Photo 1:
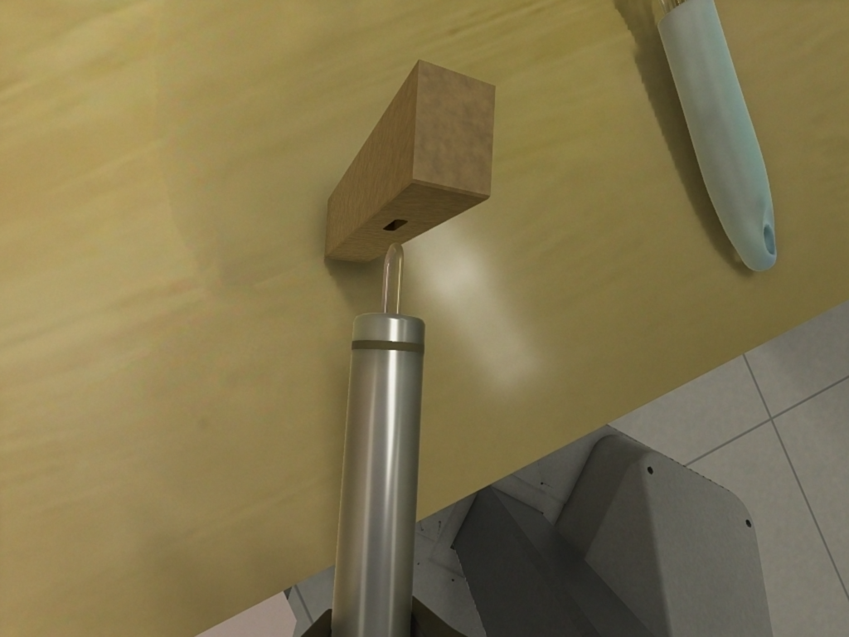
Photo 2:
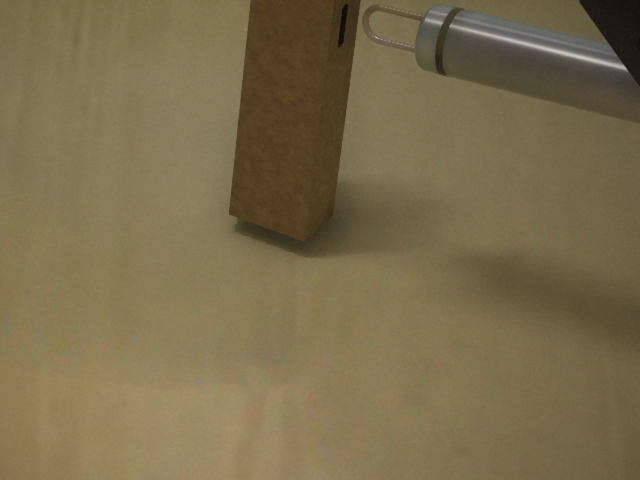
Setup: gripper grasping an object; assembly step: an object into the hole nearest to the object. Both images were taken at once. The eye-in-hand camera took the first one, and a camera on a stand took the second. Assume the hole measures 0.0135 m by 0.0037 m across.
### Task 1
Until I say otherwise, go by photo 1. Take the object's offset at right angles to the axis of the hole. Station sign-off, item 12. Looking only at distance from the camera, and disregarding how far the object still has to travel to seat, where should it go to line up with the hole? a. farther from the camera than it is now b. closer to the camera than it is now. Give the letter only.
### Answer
a
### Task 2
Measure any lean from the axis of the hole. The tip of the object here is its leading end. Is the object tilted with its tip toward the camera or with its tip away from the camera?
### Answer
It's tilted 5.7° with its tip away from the camera.
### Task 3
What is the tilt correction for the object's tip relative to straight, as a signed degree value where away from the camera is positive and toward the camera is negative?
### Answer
-5.7°
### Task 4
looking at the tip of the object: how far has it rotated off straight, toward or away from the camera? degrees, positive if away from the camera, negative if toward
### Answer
+5.7°
